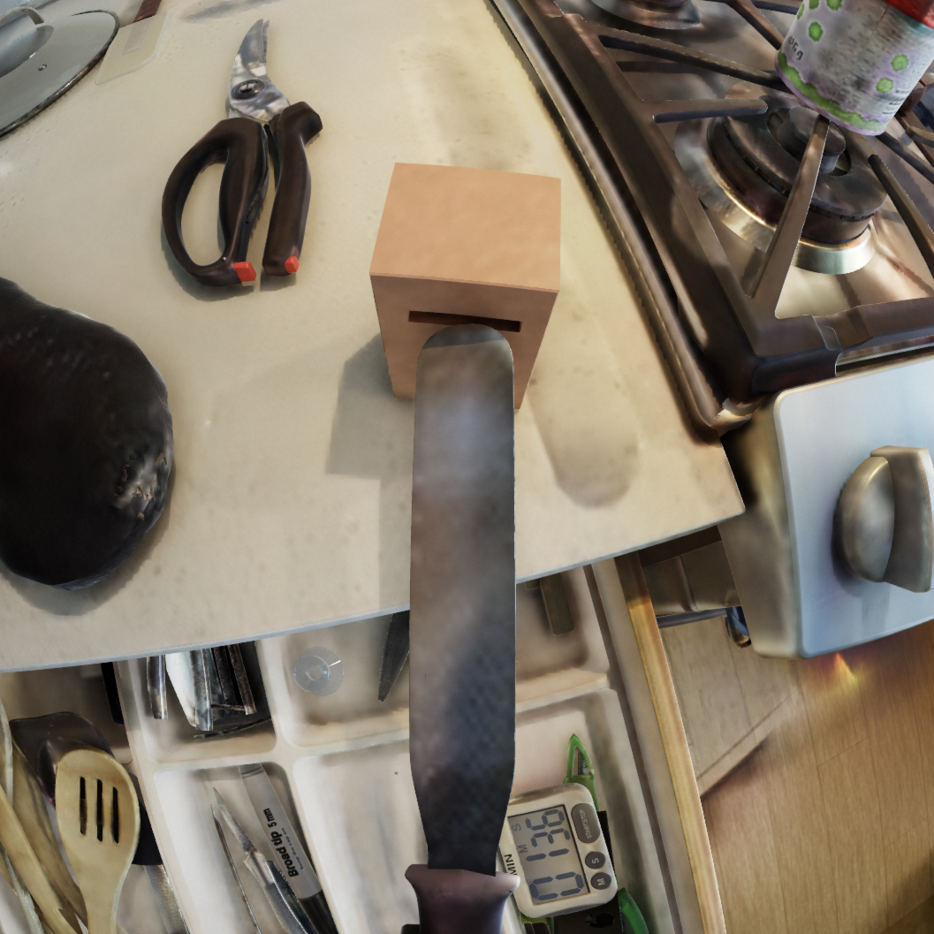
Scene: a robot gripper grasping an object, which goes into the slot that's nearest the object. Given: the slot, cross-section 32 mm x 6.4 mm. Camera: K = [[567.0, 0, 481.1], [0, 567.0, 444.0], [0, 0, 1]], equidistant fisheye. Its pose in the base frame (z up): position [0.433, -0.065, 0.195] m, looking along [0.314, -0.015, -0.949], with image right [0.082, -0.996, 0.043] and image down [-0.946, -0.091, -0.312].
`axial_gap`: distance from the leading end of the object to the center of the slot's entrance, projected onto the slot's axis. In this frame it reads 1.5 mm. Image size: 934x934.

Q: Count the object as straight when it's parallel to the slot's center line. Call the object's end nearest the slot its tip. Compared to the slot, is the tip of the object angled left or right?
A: Left.
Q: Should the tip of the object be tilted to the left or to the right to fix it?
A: The tip should be tilted to the right.
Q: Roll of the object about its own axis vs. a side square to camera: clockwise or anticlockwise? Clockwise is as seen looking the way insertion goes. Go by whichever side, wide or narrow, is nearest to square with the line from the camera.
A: anticlockwise
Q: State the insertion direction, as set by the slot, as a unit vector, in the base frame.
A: [1.00, 0.00, 0.00]
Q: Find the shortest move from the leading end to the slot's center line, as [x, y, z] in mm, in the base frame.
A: [0.0, 0.1, -0.5]
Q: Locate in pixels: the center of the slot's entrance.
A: (464, 320)
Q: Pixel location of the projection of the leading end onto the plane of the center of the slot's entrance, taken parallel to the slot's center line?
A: (464, 320)
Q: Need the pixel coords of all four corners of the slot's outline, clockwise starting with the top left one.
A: (406, 309), (523, 321), (520, 332), (407, 321)
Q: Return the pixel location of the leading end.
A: (464, 324)
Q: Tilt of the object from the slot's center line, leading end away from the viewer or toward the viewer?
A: toward
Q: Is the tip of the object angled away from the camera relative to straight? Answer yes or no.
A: no
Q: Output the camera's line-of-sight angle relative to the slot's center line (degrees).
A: 59
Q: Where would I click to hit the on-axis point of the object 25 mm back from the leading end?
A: (463, 413)
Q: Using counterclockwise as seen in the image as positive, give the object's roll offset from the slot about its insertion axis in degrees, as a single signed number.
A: 14
